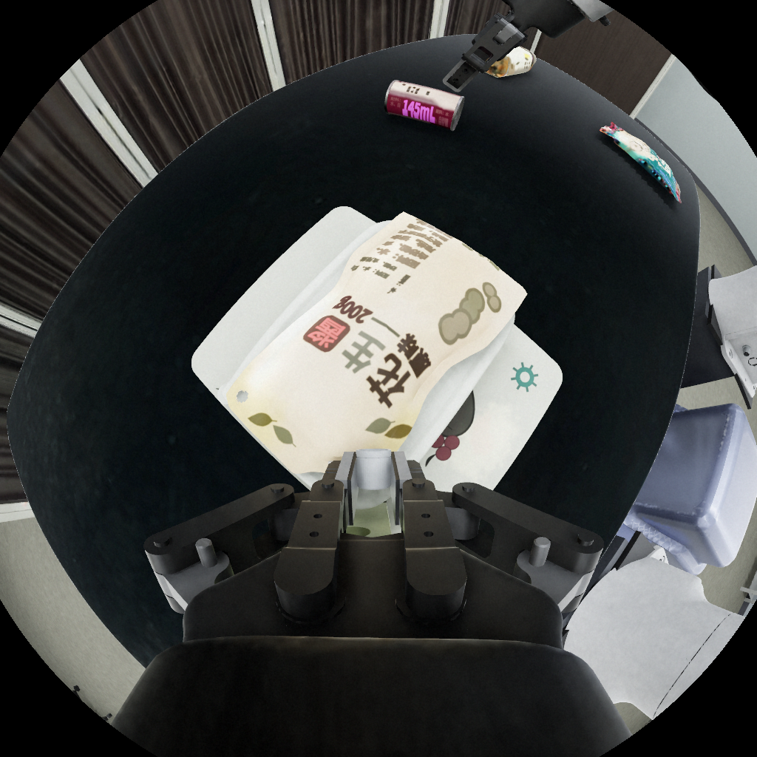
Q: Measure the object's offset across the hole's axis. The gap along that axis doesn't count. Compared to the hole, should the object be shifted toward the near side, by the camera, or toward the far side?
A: Toward the far side, 4 mm.
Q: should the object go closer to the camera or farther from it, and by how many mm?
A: farther from the camera, 4 mm
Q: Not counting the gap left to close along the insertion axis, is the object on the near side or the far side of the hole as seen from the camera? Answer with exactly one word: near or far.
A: near
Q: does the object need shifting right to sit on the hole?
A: no
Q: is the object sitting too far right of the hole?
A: yes
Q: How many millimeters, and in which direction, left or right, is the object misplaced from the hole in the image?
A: 11 mm, right
